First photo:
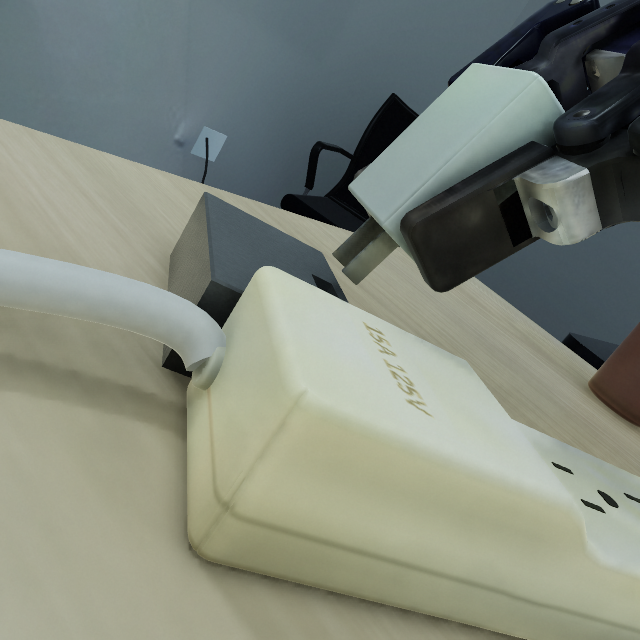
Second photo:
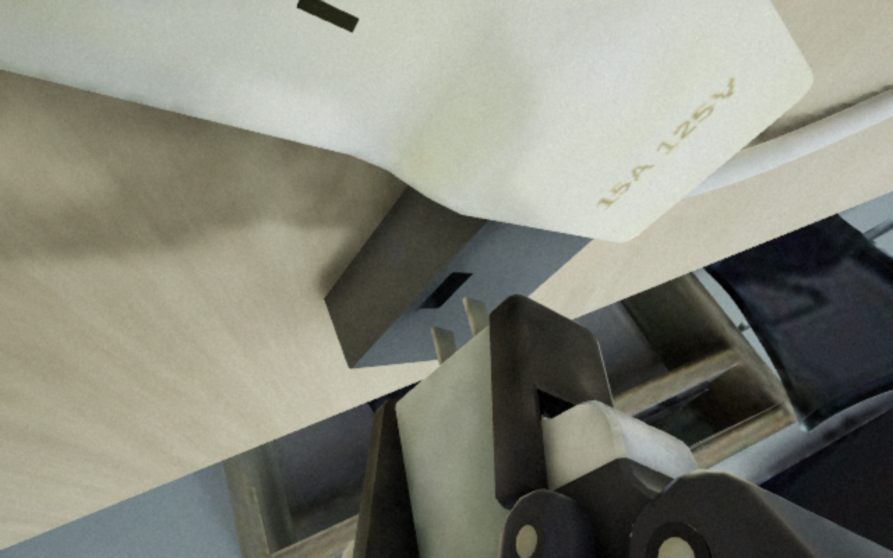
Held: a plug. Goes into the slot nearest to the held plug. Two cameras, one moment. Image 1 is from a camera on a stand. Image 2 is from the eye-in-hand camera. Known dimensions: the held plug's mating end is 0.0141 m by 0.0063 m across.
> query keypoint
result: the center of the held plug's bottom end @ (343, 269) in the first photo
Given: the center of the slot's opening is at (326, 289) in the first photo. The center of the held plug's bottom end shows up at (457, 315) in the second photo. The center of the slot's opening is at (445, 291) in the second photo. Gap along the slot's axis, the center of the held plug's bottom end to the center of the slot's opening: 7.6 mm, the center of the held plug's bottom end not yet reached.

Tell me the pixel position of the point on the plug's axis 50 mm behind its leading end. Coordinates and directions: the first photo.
(481, 139)
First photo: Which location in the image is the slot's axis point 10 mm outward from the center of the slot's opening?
(345, 260)
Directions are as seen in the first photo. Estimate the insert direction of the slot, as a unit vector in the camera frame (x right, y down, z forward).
[-0.52, 0.79, 0.31]
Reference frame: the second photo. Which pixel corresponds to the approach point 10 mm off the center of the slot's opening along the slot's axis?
(461, 324)
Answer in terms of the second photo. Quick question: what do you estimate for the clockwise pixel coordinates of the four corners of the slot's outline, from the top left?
(452, 271), (473, 273), (438, 308), (417, 308)
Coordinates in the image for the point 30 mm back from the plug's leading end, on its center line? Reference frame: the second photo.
(488, 435)
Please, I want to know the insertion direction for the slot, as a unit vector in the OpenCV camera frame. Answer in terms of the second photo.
[-0.40, -0.79, 0.45]
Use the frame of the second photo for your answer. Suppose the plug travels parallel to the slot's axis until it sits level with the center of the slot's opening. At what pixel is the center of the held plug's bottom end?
(444, 289)
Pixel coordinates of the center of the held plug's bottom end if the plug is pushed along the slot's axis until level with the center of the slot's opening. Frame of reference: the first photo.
(329, 291)
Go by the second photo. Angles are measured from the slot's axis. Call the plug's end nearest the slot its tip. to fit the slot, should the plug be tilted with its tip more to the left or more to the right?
left
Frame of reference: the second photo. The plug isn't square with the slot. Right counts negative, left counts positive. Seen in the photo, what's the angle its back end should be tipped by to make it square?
-10°
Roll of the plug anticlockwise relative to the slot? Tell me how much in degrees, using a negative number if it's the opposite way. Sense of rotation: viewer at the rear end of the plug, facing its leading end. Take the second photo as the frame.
-1
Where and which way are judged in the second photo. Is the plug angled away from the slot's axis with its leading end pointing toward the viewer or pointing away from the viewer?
away
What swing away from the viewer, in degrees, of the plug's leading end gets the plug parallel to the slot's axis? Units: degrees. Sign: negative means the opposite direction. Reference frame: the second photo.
-11
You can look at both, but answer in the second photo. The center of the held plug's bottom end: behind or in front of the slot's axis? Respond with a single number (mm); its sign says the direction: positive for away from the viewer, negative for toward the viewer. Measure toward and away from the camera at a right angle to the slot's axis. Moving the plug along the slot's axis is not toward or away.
-1
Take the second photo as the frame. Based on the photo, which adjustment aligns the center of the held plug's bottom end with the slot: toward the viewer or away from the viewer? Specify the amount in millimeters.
away, 1 mm
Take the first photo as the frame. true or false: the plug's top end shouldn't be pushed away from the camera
true
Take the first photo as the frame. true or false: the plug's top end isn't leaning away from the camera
false
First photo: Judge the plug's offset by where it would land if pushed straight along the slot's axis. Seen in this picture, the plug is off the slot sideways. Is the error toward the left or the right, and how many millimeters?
Toward the right, 1 mm
